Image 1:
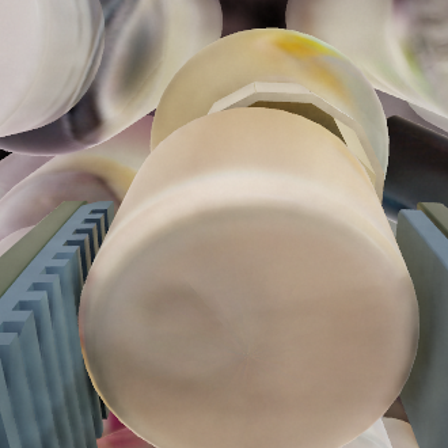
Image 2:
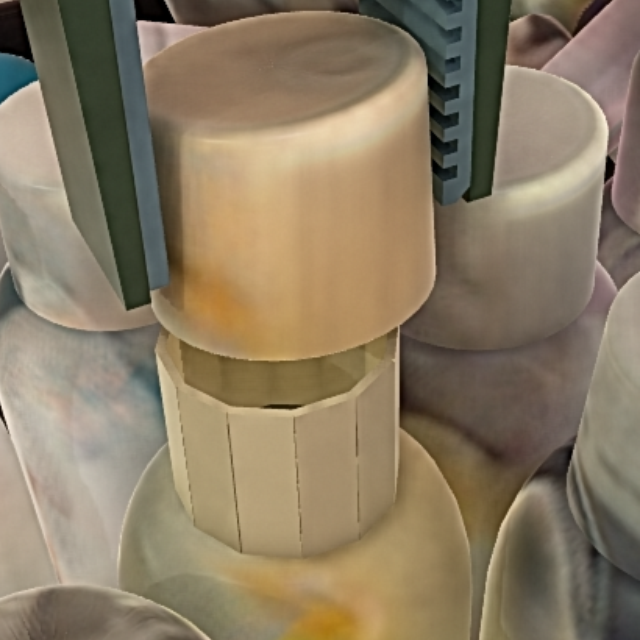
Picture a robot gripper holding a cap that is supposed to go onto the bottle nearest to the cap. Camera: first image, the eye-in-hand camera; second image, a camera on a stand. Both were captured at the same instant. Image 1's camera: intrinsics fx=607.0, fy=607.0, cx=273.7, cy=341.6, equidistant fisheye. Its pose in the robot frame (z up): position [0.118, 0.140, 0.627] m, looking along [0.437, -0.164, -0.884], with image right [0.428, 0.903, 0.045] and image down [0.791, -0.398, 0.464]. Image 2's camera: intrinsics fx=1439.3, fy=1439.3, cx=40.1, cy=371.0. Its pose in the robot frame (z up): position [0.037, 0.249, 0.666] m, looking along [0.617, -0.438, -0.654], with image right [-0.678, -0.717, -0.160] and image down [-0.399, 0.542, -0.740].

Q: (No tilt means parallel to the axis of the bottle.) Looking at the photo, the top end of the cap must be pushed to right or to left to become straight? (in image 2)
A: right

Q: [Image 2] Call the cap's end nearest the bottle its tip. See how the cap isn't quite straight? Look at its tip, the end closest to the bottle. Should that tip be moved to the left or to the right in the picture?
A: Left

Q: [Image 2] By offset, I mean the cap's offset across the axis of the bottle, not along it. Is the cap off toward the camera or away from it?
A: away

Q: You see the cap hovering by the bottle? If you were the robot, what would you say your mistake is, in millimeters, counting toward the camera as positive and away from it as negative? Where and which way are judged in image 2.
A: -6.0 mm

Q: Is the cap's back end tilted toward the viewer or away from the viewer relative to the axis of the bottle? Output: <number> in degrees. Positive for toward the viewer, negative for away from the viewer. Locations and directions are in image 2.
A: -7

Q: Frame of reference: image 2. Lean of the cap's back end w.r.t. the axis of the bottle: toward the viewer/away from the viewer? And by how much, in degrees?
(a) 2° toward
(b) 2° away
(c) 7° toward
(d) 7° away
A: d
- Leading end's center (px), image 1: [252, 232]
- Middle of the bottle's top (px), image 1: [280, 196]
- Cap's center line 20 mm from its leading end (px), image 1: [252, 297]
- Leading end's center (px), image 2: [290, 281]
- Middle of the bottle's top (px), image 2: [276, 333]
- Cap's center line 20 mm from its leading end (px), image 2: [276, 154]
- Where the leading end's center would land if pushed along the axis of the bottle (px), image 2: [291, 305]
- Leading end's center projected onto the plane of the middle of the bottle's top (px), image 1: [251, 224]

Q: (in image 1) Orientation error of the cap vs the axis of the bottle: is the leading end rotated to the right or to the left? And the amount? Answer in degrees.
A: 1° right

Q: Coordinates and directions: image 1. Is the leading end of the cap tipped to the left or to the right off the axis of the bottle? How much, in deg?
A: 1° right
